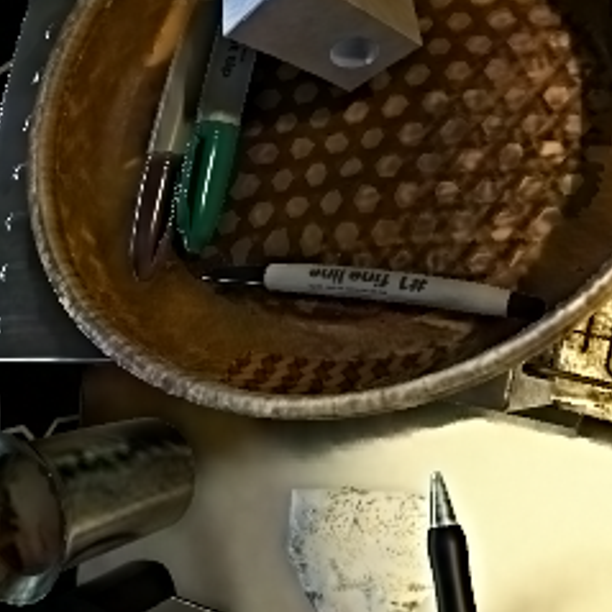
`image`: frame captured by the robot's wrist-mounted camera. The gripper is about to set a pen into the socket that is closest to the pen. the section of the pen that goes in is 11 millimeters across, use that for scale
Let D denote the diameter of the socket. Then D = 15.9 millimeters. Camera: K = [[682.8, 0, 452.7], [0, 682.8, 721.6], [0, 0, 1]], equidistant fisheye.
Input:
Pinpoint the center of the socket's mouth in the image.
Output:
(354, 52)
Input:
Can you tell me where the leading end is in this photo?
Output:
(435, 472)
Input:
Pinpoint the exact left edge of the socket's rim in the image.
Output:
(330, 56)
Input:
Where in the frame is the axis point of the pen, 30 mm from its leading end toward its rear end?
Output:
(452, 581)
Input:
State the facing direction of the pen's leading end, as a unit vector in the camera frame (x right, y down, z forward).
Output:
[-0.15, -0.95, -0.26]
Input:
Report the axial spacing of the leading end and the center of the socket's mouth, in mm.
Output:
154.0 mm
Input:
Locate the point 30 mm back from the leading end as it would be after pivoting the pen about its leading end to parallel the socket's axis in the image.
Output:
(452, 581)
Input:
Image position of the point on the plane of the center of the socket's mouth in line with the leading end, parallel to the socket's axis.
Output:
(369, 56)
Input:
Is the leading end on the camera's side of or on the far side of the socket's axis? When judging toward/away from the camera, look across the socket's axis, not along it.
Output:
far side
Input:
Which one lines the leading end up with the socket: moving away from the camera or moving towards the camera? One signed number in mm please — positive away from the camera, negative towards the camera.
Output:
-3.4
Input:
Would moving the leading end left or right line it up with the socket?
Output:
left
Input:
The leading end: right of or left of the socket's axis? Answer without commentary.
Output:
right
